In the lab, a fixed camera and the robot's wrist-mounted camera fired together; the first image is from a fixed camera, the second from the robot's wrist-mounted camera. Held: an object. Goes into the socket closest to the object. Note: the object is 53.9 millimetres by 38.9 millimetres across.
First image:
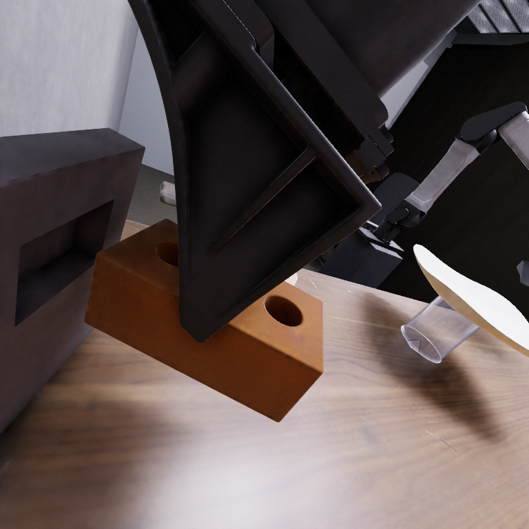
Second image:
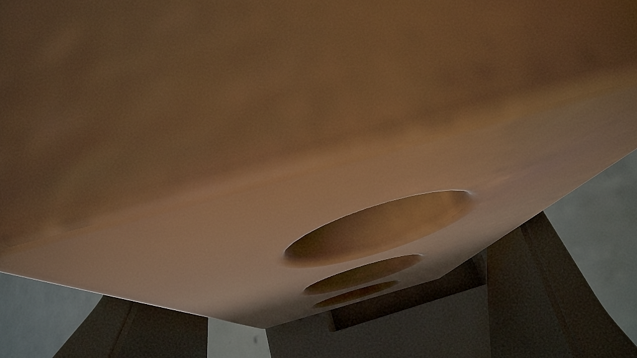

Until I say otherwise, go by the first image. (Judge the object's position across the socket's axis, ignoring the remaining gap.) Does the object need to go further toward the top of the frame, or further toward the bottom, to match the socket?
Further toward the bottom
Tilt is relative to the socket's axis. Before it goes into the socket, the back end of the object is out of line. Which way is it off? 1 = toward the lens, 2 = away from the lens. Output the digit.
1
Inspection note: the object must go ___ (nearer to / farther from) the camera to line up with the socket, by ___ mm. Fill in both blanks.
Nearer to, 14.4 mm
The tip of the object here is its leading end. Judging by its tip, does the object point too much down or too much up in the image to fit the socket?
up
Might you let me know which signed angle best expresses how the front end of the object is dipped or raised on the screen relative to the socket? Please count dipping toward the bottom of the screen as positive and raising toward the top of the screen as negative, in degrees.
-4°
